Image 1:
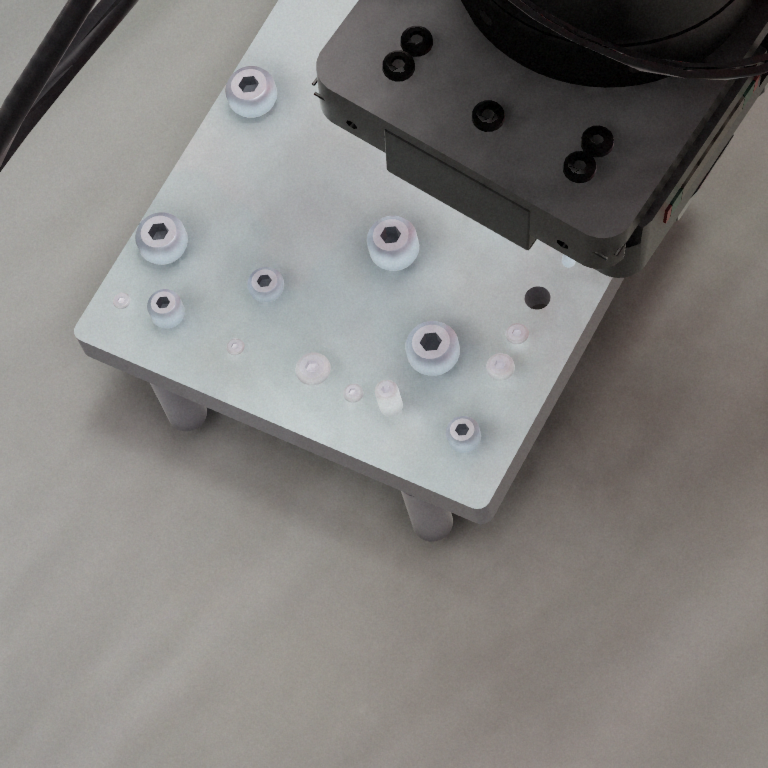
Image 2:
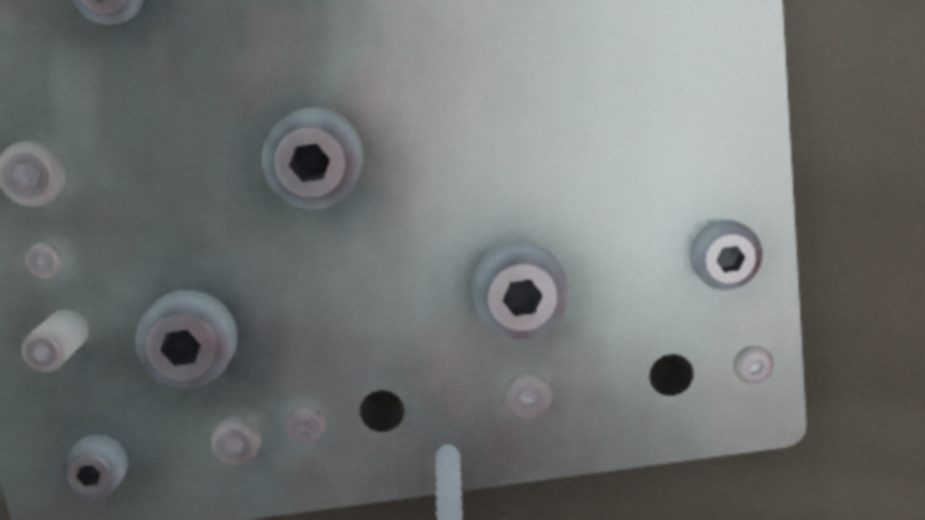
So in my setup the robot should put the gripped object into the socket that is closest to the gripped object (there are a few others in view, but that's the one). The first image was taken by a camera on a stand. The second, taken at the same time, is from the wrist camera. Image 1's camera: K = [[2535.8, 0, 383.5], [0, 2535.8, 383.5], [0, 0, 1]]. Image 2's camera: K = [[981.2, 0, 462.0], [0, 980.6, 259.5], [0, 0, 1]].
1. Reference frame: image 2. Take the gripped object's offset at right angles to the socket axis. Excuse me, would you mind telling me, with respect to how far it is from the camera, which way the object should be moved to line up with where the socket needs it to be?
Nearer the camera
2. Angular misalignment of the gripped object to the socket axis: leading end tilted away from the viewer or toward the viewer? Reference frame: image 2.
Toward
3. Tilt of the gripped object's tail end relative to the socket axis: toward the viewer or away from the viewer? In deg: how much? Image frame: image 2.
Away, 11°
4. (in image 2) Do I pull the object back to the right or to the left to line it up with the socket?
left
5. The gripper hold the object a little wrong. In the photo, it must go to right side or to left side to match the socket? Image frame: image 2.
Left side
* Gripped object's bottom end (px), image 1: (568, 262)
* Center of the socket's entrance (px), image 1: (537, 297)
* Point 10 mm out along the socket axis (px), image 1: (533, 278)
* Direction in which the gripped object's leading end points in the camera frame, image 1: [-0.02, 0.33, 0.94]
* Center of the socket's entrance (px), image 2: (382, 411)
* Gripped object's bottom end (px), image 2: (447, 452)
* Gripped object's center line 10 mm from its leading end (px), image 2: (449, 502)
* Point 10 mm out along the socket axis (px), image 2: (378, 442)
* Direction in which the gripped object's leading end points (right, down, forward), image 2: [-0.03, -0.44, 0.90]
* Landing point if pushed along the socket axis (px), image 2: (446, 432)
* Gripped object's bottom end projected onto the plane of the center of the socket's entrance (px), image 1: (570, 275)
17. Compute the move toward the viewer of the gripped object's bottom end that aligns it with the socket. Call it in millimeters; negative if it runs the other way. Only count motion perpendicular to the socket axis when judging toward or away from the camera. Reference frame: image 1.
4.4
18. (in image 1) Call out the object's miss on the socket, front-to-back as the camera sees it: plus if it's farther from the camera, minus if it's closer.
+4.4 mm
